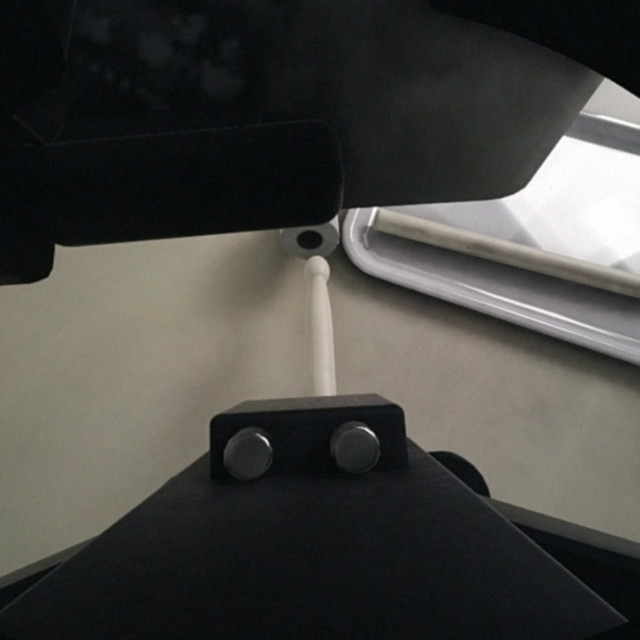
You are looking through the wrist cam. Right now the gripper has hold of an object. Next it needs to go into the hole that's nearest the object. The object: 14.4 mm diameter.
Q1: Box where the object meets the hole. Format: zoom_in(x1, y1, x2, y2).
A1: zoom_in(240, 180, 390, 330)
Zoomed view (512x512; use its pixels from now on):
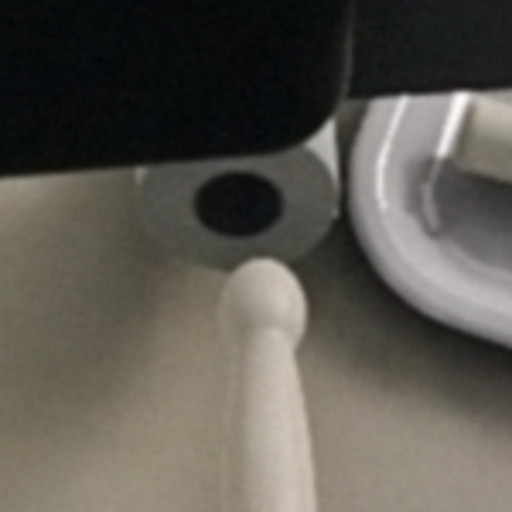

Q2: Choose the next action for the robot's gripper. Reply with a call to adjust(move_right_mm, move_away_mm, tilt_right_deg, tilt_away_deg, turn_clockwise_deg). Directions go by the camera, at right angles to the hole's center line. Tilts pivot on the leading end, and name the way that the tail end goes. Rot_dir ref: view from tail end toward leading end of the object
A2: adjust(-3.6, -0.2, 0, 0, 0)

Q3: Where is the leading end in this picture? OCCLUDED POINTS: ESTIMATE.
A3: (261, 267)

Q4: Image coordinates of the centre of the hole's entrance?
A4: (238, 205)

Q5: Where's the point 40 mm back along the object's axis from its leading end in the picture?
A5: (267, 467)

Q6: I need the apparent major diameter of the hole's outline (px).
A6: 85 px

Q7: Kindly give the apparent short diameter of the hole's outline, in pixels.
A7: 62 px

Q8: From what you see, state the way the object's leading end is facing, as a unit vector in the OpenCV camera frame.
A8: [-0.03, -0.86, 0.50]

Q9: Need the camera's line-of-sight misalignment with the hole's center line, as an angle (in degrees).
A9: 45 deg

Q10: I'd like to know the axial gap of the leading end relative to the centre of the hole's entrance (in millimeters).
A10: 14.5 mm

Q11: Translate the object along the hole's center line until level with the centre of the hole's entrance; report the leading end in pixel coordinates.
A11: (258, 205)
